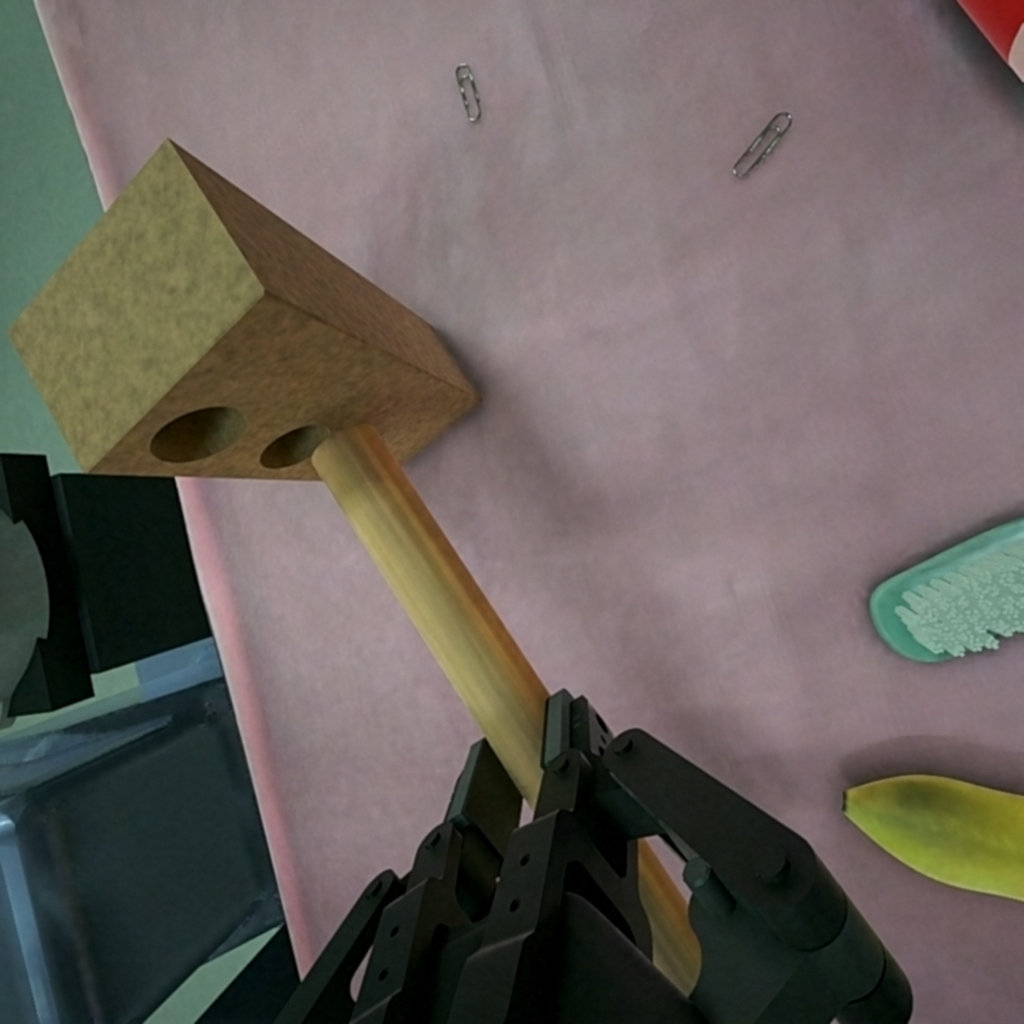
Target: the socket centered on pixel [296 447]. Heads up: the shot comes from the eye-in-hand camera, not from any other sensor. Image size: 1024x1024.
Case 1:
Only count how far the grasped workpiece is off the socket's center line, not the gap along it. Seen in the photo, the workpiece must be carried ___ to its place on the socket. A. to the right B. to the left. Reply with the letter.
B
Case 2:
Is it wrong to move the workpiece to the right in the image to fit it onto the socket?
Yes
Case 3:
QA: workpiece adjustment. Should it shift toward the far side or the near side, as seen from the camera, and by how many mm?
Far side, 2.4 mm
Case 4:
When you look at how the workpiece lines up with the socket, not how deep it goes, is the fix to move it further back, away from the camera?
Yes
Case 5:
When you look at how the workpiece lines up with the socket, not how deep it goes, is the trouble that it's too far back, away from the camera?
No
